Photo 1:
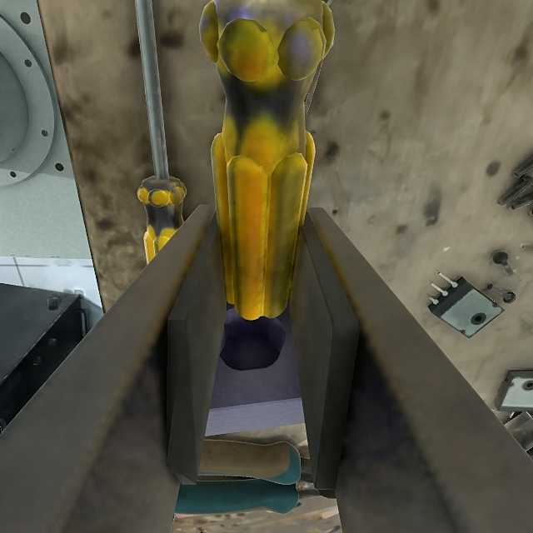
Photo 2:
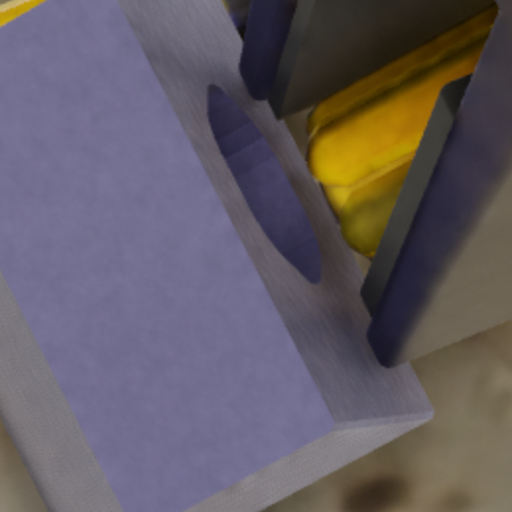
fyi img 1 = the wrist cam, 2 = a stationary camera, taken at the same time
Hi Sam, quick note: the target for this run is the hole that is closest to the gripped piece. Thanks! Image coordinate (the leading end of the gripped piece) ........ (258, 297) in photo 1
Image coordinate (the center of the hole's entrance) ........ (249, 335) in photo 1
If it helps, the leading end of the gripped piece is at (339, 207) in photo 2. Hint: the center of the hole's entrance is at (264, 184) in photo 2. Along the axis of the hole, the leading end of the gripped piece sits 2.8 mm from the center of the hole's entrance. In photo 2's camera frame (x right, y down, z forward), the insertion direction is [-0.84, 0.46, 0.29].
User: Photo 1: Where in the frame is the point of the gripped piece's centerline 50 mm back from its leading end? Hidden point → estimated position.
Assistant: (263, 131)

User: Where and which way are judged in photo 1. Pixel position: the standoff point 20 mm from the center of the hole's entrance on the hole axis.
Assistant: (248, 291)

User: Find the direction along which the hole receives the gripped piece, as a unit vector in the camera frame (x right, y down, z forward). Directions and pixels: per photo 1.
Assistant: [-0.03, 0.64, 0.77]

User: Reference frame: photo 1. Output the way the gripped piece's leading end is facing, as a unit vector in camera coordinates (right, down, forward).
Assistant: [-0.04, 0.64, 0.77]

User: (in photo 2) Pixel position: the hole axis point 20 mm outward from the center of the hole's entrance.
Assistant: (464, 72)

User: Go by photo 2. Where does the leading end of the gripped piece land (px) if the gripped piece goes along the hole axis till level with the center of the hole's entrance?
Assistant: (312, 222)

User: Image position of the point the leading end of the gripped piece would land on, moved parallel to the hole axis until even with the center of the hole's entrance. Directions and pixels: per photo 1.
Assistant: (258, 303)

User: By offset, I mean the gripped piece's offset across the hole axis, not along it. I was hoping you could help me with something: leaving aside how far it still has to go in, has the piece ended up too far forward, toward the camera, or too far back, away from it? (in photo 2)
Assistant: back

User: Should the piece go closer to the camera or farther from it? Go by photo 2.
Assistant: Closer
